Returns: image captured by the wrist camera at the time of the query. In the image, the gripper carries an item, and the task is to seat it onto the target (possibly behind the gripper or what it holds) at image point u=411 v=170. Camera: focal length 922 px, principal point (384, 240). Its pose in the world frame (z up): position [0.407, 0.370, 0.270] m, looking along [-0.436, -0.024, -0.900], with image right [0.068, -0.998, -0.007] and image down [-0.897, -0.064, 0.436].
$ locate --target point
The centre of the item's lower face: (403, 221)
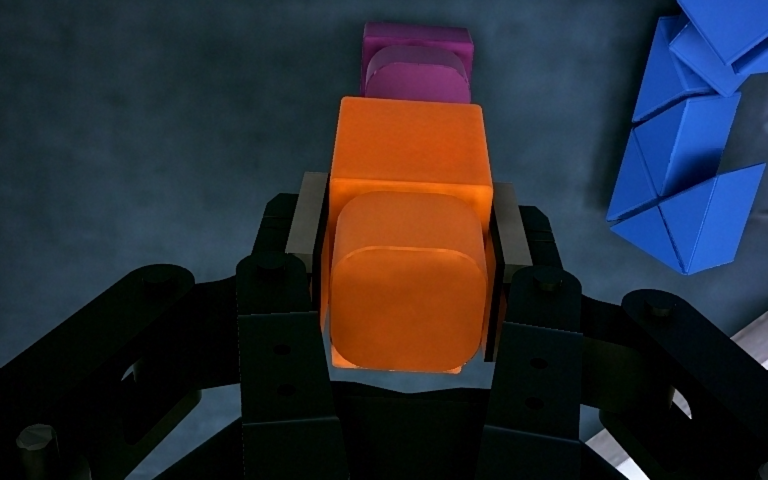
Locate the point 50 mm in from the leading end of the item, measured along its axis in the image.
(403, 358)
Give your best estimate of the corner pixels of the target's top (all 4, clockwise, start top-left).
(365, 59), (475, 66), (452, 270), (353, 264)
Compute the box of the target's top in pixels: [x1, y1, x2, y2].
[353, 59, 475, 270]
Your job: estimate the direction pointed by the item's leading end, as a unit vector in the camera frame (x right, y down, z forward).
[0.02, -0.55, 0.83]
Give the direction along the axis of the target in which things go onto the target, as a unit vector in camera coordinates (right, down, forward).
[0.01, -0.44, 0.90]
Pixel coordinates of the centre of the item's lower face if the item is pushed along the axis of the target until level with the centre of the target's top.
(402, 164)
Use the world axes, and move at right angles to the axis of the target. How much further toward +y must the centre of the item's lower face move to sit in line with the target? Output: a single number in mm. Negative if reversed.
-2.7
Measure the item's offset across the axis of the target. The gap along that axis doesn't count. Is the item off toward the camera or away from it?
toward
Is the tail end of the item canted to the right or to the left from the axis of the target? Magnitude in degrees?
Left, 1 deg
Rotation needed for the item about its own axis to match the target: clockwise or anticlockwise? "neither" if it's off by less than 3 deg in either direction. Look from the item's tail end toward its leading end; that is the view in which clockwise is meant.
neither
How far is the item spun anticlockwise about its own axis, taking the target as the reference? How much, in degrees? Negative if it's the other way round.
1
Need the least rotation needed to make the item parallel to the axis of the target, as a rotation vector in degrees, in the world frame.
[0, 8, 0]
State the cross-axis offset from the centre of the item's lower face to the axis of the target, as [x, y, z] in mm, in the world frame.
[-1.5, -2.7, 0.0]
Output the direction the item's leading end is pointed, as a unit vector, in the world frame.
[0.13, 0.00, -0.99]
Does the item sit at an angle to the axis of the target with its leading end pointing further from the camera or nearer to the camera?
Nearer
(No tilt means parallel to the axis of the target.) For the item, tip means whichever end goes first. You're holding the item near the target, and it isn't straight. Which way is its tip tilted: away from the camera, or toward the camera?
toward
